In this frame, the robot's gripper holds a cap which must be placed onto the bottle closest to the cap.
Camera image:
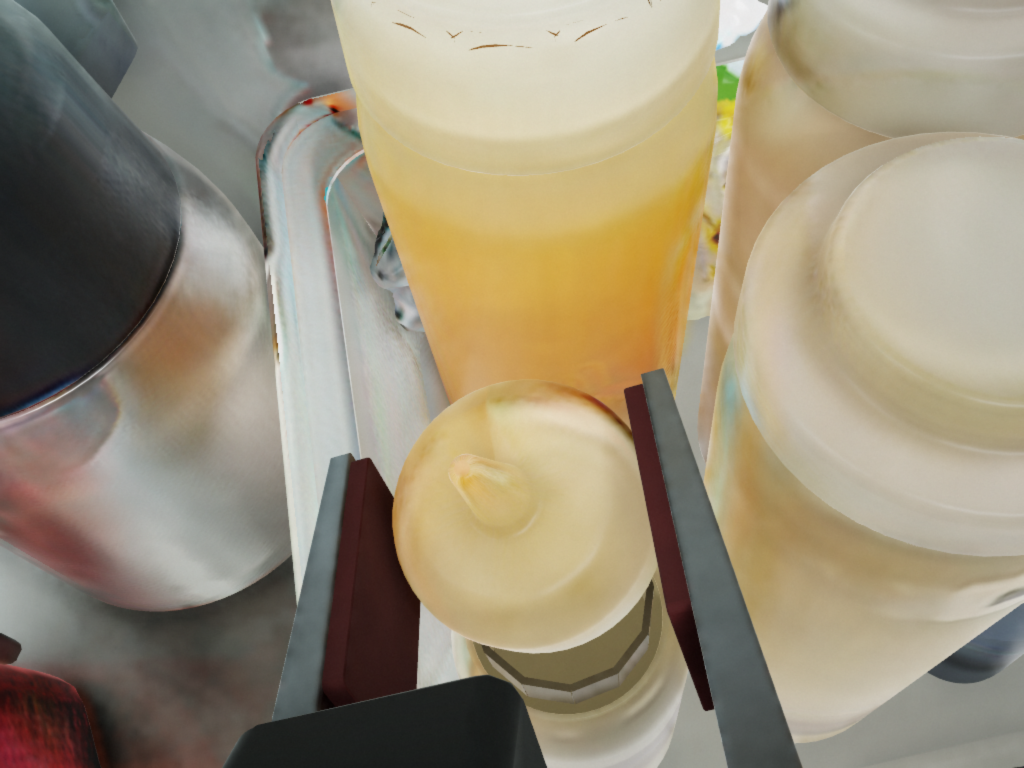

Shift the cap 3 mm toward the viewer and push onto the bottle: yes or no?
No. Swing the cap's top 11° to the right and 7° away from the viewer, pivoting on its leading end. Then make that move, and push it straight on.
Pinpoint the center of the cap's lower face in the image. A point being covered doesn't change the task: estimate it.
[538, 521]
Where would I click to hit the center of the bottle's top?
[560, 595]
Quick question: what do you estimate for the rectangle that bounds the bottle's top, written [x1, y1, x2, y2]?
[469, 509, 653, 690]
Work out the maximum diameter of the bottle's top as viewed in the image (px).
185
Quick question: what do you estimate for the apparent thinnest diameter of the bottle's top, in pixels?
177
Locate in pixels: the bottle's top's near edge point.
[585, 688]
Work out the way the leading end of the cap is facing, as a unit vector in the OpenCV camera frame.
[0.26, 0.30, 0.92]
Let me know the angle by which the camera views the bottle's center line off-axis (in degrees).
16
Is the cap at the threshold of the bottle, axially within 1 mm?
No
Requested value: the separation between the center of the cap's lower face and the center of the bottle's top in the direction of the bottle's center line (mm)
35
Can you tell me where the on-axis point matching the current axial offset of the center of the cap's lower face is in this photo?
[545, 538]
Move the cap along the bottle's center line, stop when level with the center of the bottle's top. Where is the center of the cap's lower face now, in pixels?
[554, 581]
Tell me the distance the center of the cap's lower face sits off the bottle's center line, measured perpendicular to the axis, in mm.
3
